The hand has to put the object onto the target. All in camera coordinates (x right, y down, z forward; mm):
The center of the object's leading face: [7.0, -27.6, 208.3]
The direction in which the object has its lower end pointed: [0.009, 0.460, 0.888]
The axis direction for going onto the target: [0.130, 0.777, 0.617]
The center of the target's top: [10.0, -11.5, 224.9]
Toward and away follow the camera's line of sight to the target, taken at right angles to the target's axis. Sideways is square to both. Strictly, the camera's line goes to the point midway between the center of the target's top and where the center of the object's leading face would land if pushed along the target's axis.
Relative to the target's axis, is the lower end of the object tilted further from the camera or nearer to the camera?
further

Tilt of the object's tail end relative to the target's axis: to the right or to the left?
right

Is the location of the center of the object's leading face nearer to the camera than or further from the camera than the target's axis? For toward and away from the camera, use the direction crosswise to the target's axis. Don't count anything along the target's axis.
nearer
